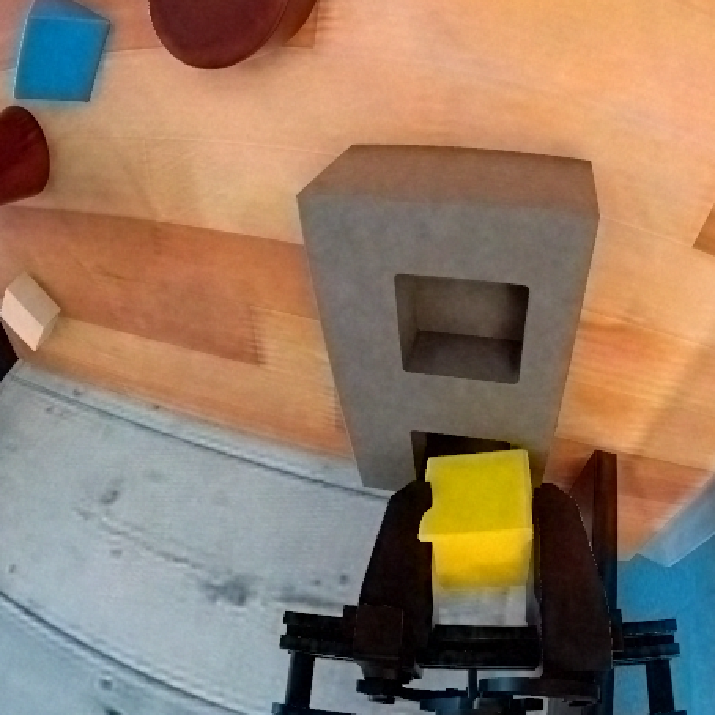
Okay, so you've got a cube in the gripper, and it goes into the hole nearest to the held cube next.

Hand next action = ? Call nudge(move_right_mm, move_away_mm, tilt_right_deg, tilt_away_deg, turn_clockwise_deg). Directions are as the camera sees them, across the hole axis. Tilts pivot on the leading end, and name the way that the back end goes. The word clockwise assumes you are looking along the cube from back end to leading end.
nudge(-7.9, 0.4, -5, 8, 11)

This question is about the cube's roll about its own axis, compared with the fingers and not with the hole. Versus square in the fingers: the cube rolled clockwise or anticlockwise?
anticlockwise

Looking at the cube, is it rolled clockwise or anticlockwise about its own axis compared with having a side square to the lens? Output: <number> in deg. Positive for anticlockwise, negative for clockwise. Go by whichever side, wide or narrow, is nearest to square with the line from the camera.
9

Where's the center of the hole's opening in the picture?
[460, 465]

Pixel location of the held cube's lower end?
[483, 484]

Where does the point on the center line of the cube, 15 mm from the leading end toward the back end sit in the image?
[482, 524]

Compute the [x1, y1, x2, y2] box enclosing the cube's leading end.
[427, 446, 534, 515]

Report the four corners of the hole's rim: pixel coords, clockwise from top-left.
[409, 429], [511, 442], [504, 496], [417, 485]

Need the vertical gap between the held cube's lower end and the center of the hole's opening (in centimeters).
0.55

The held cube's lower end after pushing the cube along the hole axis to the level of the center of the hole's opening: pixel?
[485, 469]
